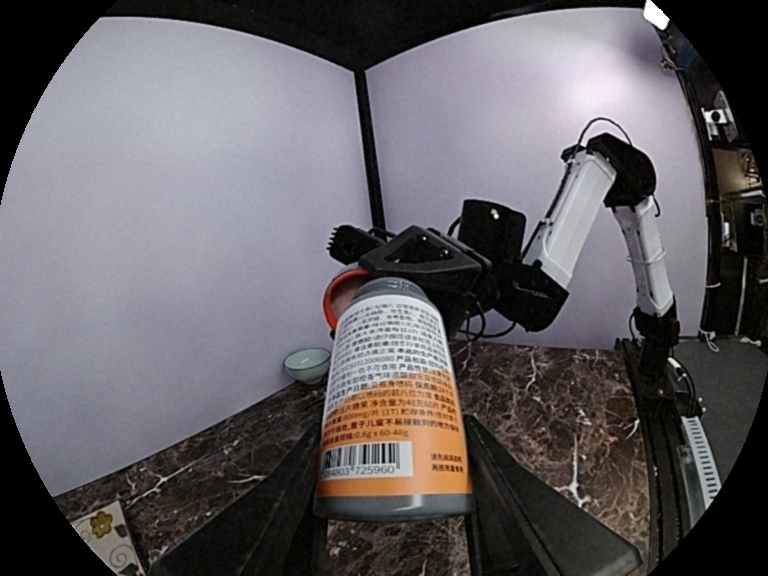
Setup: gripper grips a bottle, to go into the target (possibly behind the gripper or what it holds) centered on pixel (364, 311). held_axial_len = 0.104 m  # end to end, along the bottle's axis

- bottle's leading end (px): (389, 307)
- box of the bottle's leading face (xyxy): [351, 276, 428, 334]
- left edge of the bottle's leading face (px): (350, 306)
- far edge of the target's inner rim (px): (363, 343)
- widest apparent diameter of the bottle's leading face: 77 px
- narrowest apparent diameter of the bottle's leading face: 57 px
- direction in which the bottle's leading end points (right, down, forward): [0.00, -0.62, 0.79]
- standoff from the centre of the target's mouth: 11.5 mm
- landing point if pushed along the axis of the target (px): (389, 298)

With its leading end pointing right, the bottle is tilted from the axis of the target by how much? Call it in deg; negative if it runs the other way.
-2

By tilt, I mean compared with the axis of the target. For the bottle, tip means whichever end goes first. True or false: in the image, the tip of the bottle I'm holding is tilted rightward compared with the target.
False

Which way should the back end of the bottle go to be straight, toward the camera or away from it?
Toward the camera, by 15°.

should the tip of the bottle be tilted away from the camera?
yes

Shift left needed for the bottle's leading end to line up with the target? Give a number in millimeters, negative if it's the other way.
+14.0

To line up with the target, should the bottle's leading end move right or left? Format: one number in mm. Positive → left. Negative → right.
+14.0

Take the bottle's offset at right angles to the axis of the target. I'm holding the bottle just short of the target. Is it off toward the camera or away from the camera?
It's off toward the camera.

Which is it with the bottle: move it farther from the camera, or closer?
Move it farther from the camera, 9.0 mm.
